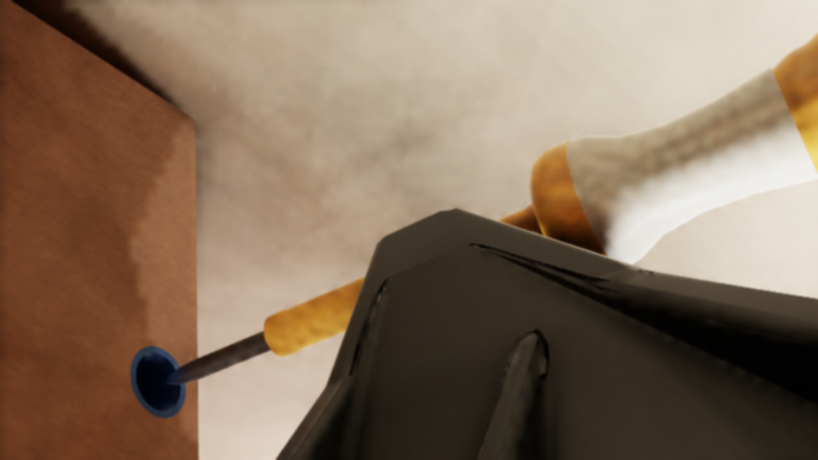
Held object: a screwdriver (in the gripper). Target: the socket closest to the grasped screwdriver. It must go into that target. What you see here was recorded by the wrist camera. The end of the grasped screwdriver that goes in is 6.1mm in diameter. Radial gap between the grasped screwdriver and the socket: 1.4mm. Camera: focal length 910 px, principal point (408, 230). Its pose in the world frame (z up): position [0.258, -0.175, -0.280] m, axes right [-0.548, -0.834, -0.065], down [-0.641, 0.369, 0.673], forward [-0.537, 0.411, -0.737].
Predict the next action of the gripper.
It's lined up and straight, so push it straight in.

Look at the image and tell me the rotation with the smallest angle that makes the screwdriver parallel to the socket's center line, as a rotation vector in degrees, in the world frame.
[0, 0, 0]

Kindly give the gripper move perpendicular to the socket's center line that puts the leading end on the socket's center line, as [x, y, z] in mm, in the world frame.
[0.1, 0.0, -0.7]

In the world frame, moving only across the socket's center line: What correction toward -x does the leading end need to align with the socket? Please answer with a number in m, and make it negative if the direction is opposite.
0.000

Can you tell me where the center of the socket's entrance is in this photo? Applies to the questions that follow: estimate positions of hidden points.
(158, 381)

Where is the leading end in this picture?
(167, 381)

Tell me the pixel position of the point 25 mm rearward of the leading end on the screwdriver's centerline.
(300, 326)

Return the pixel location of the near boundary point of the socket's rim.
(138, 390)

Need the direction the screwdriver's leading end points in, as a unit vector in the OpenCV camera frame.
[-0.83, 0.37, 0.41]

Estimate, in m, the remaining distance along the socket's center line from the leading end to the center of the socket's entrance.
0.002 m

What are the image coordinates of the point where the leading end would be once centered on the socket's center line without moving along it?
(168, 377)

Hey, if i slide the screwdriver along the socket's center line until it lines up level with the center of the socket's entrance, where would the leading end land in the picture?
(158, 385)
